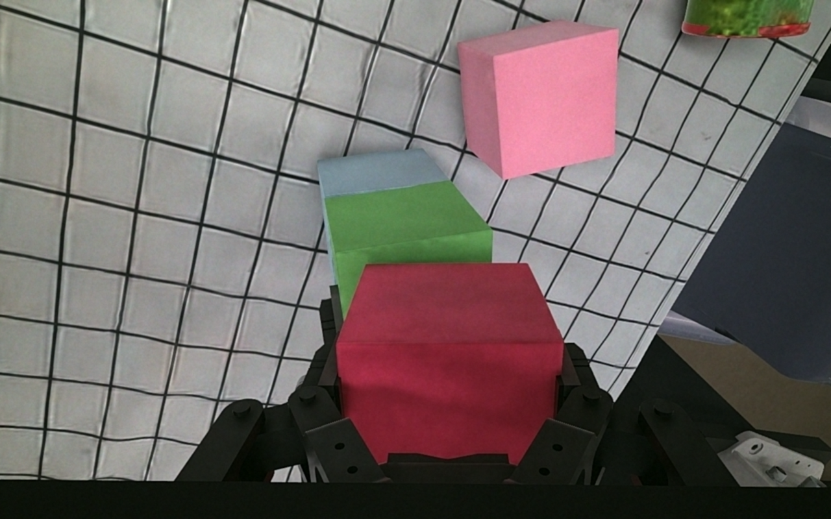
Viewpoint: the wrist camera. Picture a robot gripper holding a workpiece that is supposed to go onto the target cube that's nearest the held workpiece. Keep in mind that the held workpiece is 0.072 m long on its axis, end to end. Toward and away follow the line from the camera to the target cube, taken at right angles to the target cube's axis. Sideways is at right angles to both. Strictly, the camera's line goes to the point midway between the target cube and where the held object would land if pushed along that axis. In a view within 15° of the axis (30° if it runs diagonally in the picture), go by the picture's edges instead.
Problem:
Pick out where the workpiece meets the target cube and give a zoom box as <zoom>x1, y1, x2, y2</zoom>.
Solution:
<zoom>210, 119, 610, 519</zoom>
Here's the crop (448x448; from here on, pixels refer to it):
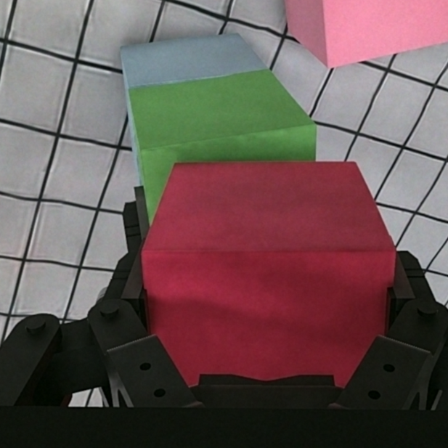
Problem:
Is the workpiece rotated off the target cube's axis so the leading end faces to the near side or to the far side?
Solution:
far side
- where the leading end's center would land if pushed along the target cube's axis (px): [254, 220]
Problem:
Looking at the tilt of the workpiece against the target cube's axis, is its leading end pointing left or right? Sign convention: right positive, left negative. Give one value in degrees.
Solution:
11
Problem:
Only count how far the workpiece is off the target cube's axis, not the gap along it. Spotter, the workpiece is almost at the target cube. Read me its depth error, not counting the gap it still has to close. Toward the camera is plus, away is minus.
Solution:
-8.8 mm
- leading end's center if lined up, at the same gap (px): [244, 232]
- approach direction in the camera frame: [-0.22, -0.46, 0.86]
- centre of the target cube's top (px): [235, 210]
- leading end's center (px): [265, 242]
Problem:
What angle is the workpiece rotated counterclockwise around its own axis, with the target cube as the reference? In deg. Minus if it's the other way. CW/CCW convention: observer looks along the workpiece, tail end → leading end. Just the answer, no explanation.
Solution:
-2
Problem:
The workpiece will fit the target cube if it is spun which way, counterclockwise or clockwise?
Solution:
counterclockwise
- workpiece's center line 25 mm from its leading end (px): [265, 274]
